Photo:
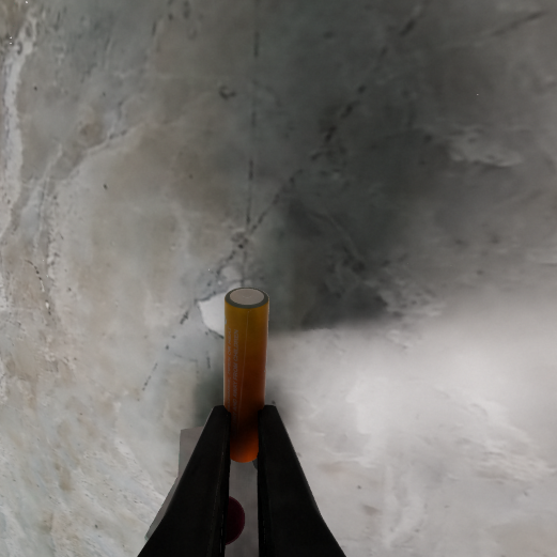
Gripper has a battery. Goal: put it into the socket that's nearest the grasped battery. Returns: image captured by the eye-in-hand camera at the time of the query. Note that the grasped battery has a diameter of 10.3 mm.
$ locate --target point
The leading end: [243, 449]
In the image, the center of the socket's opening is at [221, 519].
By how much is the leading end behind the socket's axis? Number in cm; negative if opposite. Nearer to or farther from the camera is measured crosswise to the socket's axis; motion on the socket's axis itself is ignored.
0.3
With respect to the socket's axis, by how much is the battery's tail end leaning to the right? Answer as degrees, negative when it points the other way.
-0.3
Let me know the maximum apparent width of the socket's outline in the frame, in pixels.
48 px
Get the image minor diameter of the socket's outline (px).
44 px
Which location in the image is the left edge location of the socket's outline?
[198, 519]
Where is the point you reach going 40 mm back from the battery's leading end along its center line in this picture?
[246, 312]
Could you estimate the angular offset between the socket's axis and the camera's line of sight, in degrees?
34.7°
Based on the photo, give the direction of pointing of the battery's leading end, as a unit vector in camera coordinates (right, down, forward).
[-0.03, 0.96, 0.27]
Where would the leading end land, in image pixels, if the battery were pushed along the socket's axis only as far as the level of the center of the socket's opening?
[241, 506]
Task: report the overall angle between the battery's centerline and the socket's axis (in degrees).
0.6°
